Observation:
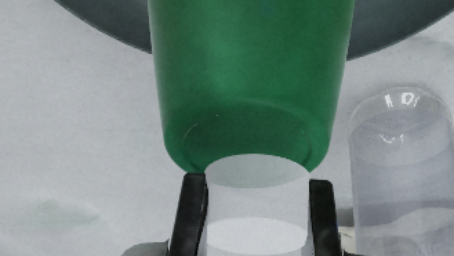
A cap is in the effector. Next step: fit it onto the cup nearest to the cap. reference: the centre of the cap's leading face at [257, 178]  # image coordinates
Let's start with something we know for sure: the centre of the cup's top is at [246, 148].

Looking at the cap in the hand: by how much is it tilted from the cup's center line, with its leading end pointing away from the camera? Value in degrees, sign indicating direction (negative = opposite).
-5
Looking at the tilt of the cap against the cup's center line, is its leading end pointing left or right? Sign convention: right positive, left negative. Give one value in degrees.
+1
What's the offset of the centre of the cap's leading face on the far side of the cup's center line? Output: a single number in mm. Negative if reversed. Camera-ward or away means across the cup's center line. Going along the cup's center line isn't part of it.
-12
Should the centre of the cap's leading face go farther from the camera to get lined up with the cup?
Yes
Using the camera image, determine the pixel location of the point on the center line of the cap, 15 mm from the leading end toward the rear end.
[254, 229]
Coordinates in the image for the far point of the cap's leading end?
[256, 198]
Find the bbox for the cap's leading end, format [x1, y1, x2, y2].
[204, 154, 310, 198]
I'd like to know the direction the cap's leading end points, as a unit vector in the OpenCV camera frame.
[0.05, -0.92, 0.39]
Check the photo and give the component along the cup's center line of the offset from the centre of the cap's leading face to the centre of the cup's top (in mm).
18 mm
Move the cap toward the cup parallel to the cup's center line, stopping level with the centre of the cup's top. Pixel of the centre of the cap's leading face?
[258, 126]
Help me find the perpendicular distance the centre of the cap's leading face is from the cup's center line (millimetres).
13 mm
